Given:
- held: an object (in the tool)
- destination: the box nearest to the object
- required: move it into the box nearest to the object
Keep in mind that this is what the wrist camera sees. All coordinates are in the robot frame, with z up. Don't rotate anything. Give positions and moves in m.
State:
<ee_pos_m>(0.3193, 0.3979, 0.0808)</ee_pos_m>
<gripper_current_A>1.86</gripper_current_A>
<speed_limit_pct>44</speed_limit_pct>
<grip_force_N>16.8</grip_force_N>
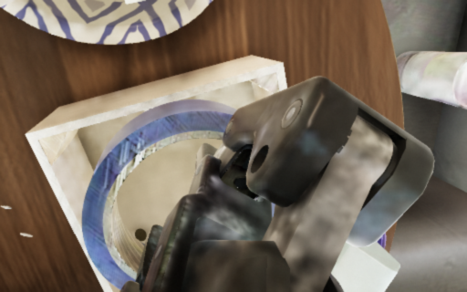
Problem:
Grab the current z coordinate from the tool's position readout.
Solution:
0.0808 m

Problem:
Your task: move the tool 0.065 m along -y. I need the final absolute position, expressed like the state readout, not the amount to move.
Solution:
(0.3193, 0.3329, 0.0808)

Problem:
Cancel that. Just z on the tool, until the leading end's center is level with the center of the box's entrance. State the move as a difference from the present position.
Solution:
(0.0000, 0.0000, -0.0143)

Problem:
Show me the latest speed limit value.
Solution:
44%
